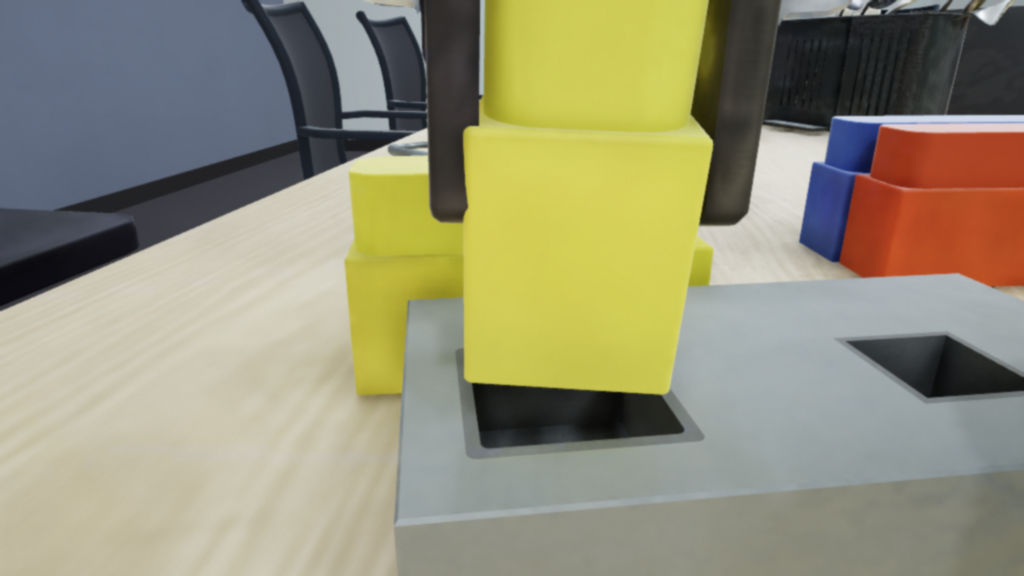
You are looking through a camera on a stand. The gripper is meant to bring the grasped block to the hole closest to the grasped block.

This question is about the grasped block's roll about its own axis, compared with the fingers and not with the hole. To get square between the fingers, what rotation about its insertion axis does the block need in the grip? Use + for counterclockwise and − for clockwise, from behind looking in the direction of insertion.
7°
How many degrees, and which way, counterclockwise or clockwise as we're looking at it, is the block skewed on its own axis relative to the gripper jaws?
7 degrees clockwise
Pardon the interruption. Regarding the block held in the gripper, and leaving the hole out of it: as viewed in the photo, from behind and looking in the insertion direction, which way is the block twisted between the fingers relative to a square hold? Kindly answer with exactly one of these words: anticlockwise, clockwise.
clockwise
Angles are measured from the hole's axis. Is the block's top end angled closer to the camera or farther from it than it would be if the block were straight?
It's angled closer to the camera.
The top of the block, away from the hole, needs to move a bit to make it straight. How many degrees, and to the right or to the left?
2° to the left
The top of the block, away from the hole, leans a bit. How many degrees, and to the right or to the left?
2° to the right
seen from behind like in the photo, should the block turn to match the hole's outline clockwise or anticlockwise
anticlockwise
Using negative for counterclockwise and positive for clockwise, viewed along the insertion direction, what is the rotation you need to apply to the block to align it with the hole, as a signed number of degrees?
-11°
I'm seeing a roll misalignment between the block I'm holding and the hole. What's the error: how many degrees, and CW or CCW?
11° CW
